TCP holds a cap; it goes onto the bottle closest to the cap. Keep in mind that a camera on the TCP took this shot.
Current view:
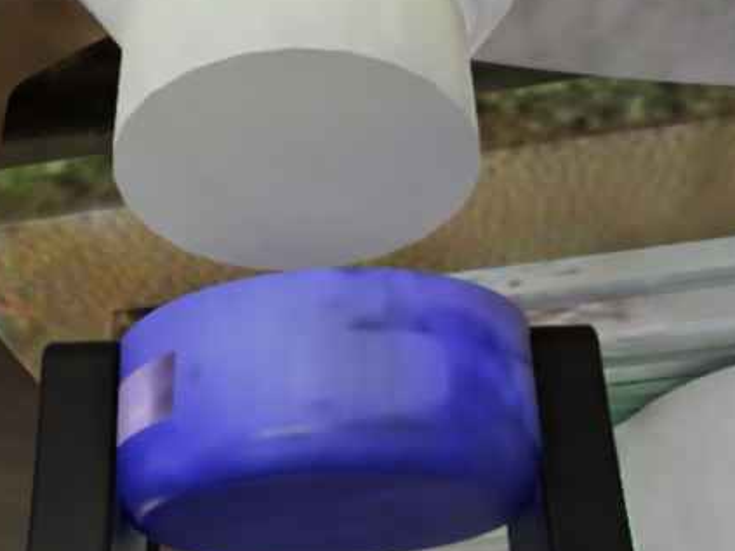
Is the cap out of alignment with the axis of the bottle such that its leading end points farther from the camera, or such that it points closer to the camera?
closer
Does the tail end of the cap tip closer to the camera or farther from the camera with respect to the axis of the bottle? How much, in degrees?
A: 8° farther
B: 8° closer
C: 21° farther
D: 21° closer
A
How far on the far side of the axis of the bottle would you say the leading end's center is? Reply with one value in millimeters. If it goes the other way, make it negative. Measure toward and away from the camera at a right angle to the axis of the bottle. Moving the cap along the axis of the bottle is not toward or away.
8
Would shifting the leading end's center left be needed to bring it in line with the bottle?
yes
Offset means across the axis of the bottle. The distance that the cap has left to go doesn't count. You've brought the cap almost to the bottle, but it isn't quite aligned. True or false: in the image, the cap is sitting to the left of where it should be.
False
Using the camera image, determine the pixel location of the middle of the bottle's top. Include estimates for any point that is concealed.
[298, 173]
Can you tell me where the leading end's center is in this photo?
[324, 346]
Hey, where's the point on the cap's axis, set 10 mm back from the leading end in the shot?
[329, 445]
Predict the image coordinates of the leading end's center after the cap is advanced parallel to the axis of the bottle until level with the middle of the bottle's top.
[319, 221]
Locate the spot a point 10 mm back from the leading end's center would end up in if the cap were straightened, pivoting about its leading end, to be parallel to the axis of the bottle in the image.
[328, 440]
